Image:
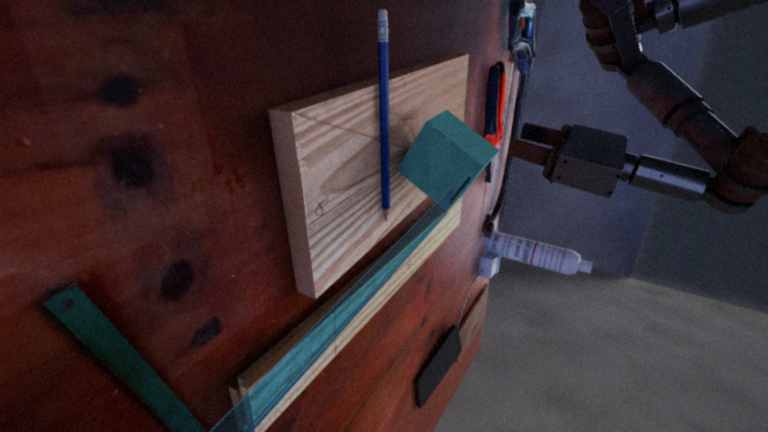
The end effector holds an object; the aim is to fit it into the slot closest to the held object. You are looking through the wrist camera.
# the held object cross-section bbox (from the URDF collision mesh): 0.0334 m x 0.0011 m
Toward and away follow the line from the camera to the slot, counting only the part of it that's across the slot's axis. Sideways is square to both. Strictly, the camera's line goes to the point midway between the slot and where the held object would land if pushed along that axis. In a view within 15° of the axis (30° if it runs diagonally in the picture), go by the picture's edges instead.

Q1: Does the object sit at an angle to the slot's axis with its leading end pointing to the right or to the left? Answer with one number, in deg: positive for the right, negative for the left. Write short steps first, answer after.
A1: Leading end at (451, 198)
50 mm back along its center line: (426, 225)
If it were straight, that would be at (426, 224)
The difference has a component of 0.5 px to the right
At about 1.34 px/mm, that's 0.5 / 1.34 = 0.4 mm
Its tail end leans asin(0.4 / 50) = 0° that way
So: 0
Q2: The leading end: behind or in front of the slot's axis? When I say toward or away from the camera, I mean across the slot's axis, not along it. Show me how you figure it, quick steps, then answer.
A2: Leading end at (451, 198), slot at (458, 191)
Gap along the axis ≈ 13.8 mm
Pushed straight in, it lands at (457, 192)
Its miss has a component of 2.0 px away from the viewer
Scale that way ≈ 1.0 px/mm
Offset = 2.0 / 1.0 = 2.0 mm
So: Behind
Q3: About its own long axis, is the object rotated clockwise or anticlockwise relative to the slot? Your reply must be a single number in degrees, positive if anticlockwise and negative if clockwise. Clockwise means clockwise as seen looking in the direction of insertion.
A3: 17
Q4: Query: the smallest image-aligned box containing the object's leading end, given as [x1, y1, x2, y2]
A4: [446, 181, 456, 214]
